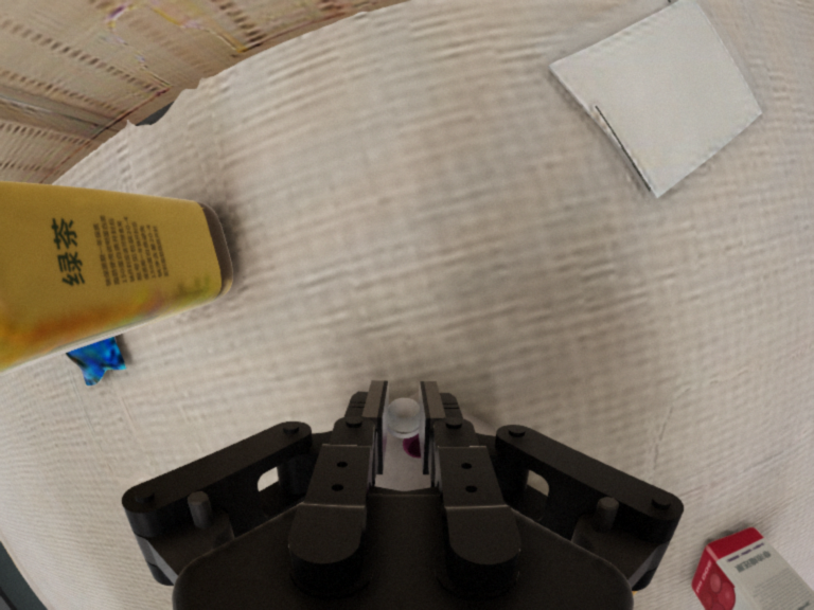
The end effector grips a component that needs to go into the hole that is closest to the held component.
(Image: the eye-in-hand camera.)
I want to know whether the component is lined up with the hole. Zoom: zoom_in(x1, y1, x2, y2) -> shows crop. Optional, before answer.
zoom_in(360, 390, 470, 500)
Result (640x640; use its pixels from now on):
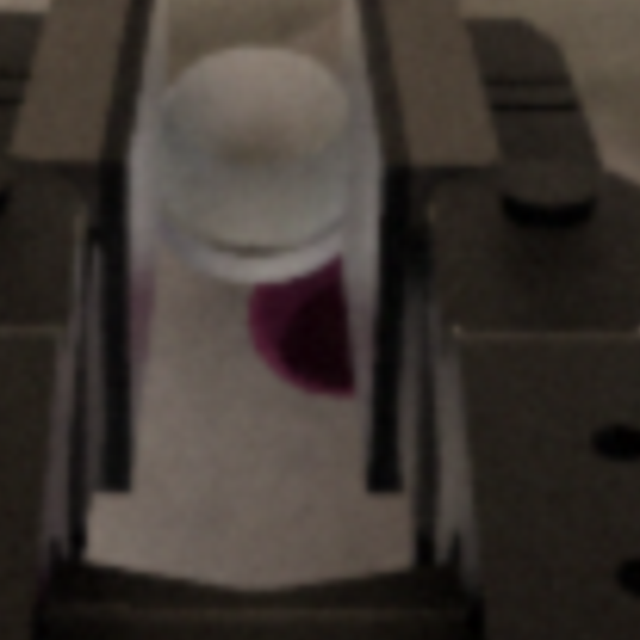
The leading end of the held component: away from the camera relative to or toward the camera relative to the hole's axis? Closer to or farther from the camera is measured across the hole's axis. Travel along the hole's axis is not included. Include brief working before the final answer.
Leading end at (254, 211), hole at (358, 303)
Gap along the axis ≈ 17.7 mm
Pushed straight in, it lands at (310, 337)
Its miss has a component of 13.9 px toward the camera
Scale that way ≈ 10.71 px/mm
Offset = 13.9 / 10.71 = 1.3 mm
Final answer: toward
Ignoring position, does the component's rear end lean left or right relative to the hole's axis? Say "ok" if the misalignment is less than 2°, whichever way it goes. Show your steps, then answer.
Leading end at (254, 211)
10 mm back along its center line: (257, 110)
If it were straight, that would be at (218, 130)
The difference has a component of 43.1 px right
At about 14.94 px/mm, that's 43.1 / 14.94 = 2.9 mm
Its rear end leans asin(2.9 / 10) = 17° that way, so its leading end points left
Final answer: right
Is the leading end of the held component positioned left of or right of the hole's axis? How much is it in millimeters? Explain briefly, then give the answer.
Leading end at (254, 211), hole at (358, 303)
Gap along the axis ≈ 17.7 mm
Pushed straight in, it lands at (310, 337)
Its miss has a component of 57.1 px left
Scale that way ≈ 13.19 px/mm
Offset = 57.1 / 13.19 = 4.3 mm
Final answer: left, 4.3 mm
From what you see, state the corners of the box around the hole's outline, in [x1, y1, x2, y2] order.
[261, 223, 456, 386]
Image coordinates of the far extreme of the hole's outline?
(326, 230)
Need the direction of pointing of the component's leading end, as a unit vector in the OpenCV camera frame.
[-0.02, 0.88, 0.47]
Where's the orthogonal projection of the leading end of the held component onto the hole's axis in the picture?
(306, 175)
